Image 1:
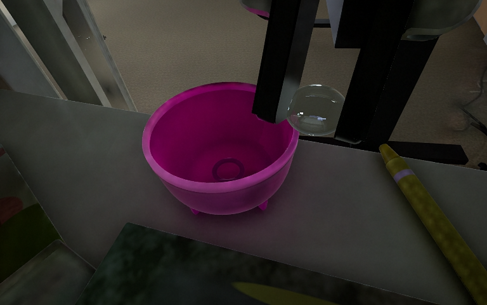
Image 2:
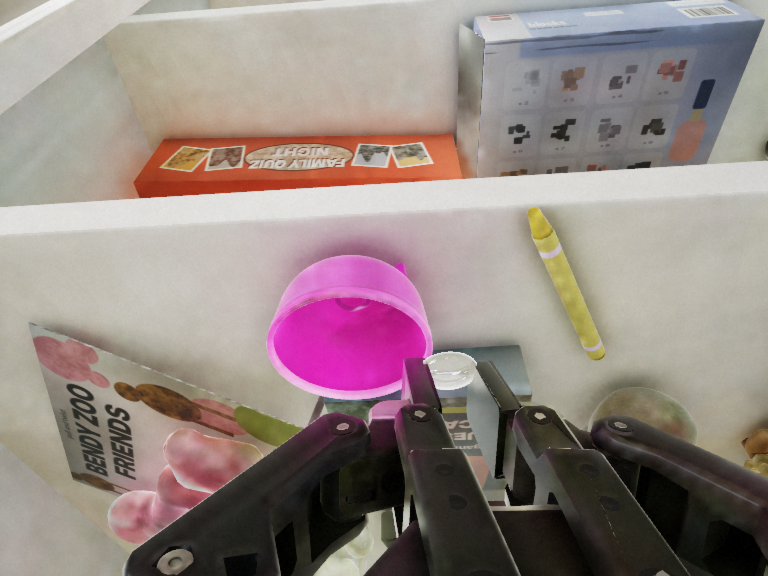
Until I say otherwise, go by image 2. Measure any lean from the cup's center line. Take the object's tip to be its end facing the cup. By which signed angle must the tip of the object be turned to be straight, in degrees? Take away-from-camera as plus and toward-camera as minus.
+11°
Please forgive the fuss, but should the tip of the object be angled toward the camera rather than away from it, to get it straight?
No
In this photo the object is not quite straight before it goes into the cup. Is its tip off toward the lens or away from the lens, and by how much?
Toward the lens, 11°
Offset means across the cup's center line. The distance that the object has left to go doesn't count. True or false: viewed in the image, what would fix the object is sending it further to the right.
False
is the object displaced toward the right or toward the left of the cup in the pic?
toward the right
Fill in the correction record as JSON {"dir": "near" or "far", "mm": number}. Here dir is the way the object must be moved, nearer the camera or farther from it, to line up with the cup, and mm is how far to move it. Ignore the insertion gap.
{"dir": "far", "mm": 3.8}
